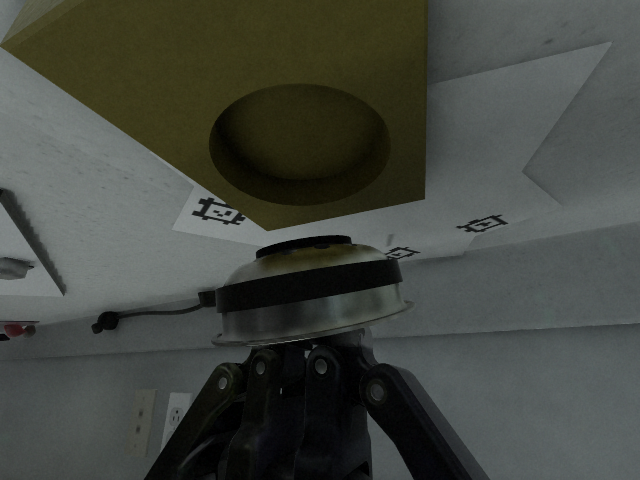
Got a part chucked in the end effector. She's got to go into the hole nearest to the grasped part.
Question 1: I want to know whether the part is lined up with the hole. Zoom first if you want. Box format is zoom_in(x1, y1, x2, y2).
zoom_in(120, 0, 500, 380)
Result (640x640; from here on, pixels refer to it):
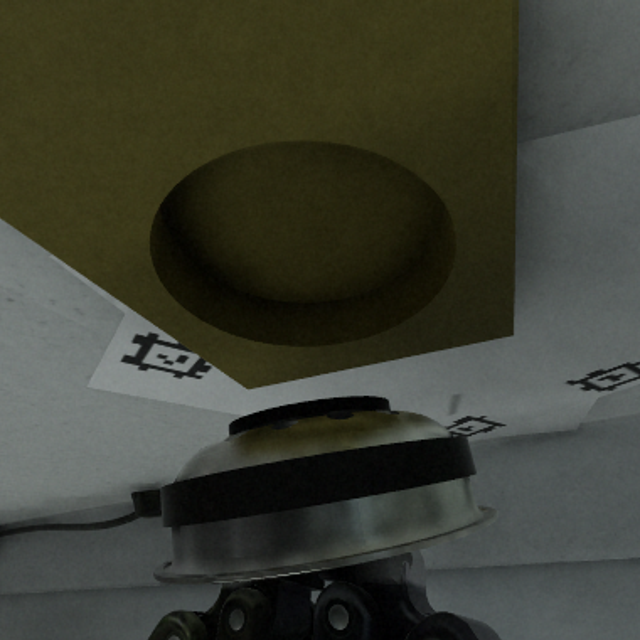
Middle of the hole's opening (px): (307, 274)
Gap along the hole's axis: 38.9 mm
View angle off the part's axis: 81 degrees
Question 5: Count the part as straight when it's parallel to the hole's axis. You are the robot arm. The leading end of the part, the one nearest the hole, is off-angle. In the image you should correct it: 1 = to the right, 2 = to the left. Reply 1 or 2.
1
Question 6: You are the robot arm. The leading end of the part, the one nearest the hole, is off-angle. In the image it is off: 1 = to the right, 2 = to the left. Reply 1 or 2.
2
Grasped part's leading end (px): (310, 415)
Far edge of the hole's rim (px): (309, 346)
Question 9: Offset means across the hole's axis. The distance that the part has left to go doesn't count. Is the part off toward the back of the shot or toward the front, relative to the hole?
Toward the back
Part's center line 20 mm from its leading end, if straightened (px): (312, 492)
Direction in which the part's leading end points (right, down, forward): [-0.16, -0.97, 0.17]
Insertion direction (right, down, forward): [-0.05, -0.93, 0.37]
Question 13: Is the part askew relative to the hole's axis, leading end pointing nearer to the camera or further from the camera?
Nearer
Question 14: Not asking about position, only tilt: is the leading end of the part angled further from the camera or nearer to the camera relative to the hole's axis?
Nearer
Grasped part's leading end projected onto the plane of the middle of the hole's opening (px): (306, 292)
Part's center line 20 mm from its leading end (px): (322, 492)
